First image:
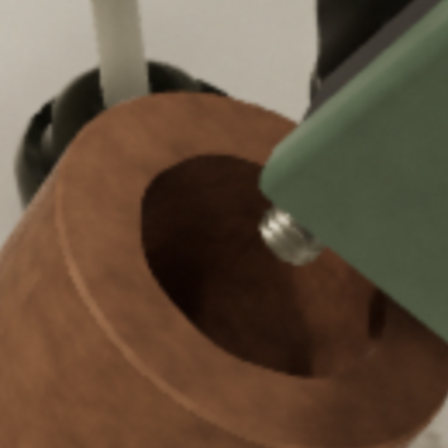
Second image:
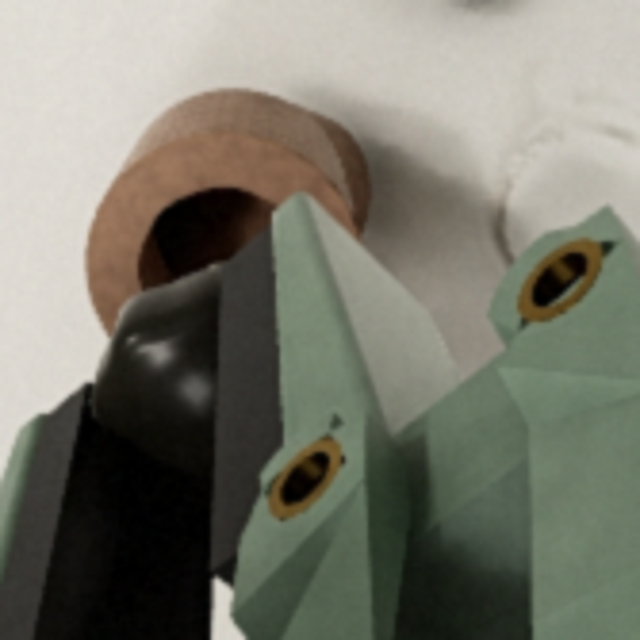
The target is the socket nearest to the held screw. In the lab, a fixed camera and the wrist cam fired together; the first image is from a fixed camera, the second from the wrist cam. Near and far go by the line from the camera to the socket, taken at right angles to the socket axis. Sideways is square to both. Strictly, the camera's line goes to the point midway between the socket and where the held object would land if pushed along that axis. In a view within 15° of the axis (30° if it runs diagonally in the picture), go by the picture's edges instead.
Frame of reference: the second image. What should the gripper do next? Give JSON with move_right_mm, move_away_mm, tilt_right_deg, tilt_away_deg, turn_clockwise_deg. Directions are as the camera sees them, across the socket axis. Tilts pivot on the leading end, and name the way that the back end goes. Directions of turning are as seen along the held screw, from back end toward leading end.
{"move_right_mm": -0.3, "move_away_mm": -0.1, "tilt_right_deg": -1, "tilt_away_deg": -8, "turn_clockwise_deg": 0}
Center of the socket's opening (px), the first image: (263, 263)
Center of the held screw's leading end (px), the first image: (289, 235)
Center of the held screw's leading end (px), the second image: (224, 281)
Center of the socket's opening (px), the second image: (223, 270)
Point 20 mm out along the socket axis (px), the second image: (216, 320)
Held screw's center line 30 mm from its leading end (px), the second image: (213, 400)
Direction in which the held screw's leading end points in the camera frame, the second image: [0.07, -0.34, 0.94]
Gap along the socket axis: 4 mm
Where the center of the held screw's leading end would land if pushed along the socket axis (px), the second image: (225, 271)
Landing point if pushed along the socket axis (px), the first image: (267, 264)
